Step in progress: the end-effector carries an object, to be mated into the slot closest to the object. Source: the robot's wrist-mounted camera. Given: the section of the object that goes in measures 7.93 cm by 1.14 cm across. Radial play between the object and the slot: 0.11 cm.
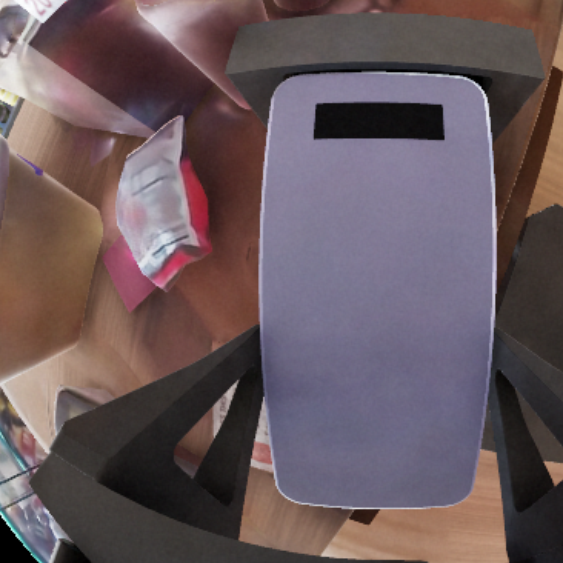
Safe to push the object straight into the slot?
No. Swing the object's back end 3 degrees toward the camera, pivoting on its leading end. Shift the object 3.3 mm right and 3.5 mm away from the camera. Then guide it straight in.
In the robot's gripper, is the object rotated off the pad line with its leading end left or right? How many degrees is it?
0 degrees
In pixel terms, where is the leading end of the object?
(379, 77)
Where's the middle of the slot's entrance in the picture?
(388, 79)
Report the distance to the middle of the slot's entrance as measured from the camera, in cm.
12.8 cm
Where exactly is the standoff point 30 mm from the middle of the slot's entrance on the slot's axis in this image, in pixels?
(387, 147)
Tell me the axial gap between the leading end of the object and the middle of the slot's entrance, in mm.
1.8 mm
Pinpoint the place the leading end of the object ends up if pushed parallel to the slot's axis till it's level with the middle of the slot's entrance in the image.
(379, 73)
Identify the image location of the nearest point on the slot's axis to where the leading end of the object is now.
(388, 82)
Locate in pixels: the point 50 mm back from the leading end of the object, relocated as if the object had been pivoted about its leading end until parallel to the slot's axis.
(377, 204)
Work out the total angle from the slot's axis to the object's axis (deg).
4 degrees
